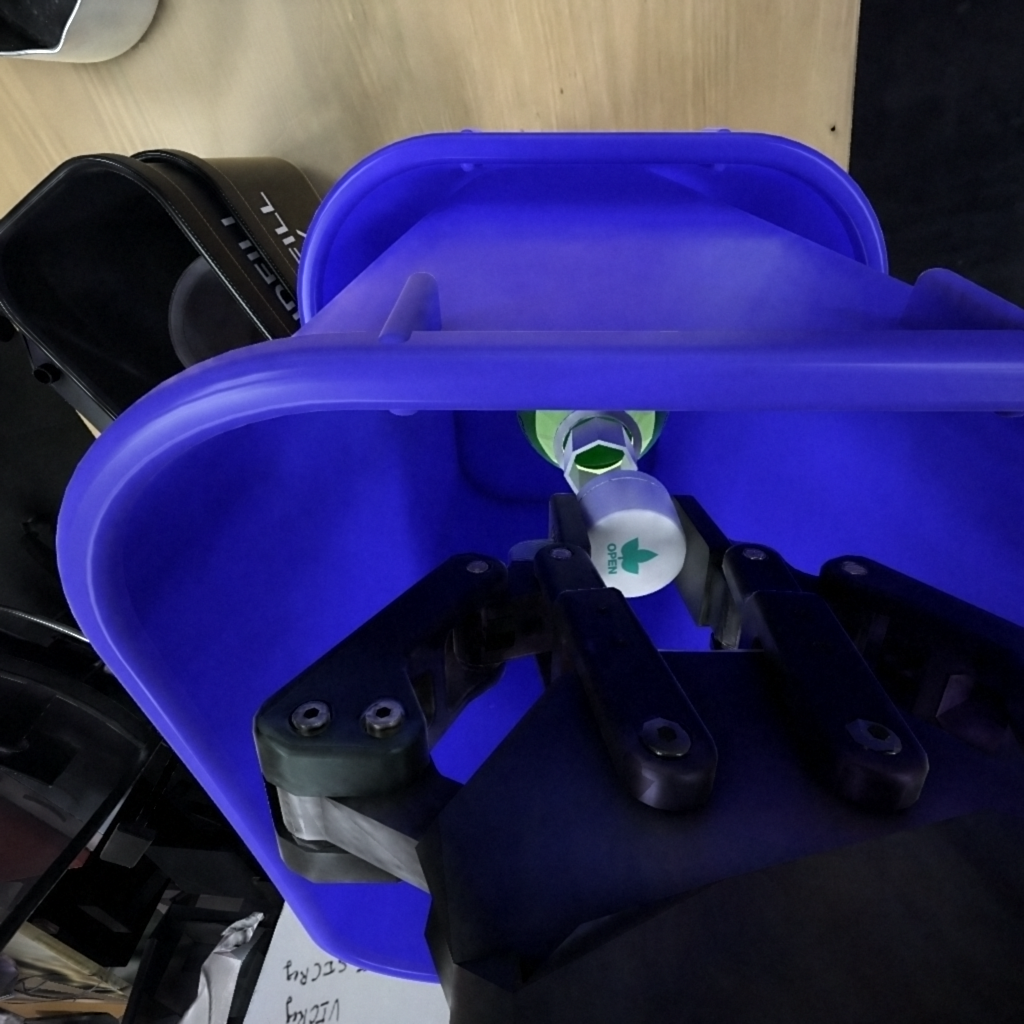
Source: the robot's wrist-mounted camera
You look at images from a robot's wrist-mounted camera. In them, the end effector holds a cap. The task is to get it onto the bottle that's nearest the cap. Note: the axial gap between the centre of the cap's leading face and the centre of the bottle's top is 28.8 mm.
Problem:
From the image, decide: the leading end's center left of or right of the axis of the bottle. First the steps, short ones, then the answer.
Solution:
Leading end at [620, 513], bottle at [600, 472]
Gap along the axis ≈ 28.8 mm
Pushed straight on, it lands at [613, 464]
Its miss has a component of 13.6 px right
Scale that way ≈ 3.0 px/mm
Offset = 13.6 / 3.0 = 4.5 mm
Answer: right

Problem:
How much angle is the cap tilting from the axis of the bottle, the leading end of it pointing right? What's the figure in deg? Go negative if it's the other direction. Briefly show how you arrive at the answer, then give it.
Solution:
Leading end at [620, 513]
20 mm back along its center line: [631, 555]
If it were straight, that would be at [626, 556]
The difference has a component of 4.4 px right
At about 3.83 px/mm, that's 4.4 / 3.83 = 1.1 mm
Its tail end leans asin(1.1 / 20) = 3° that way, so its leading end points left
Answer: -3

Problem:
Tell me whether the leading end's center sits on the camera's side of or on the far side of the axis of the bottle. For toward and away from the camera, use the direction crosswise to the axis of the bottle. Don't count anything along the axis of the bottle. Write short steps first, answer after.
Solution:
Leading end at [620, 513], bottle at [600, 472]
Gap along the axis ≈ 28.8 mm
Pushed straight on, it lands at [613, 464]
Its miss has a component of 6.5 px towards the camera
Scale that way ≈ 2.55 px/mm
Offset = 6.5 / 2.55 = 2.5 mm
Answer: camera's side
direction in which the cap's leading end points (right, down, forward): [0.02, -0.56, 0.83]
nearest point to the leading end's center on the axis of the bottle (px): [606, 522]
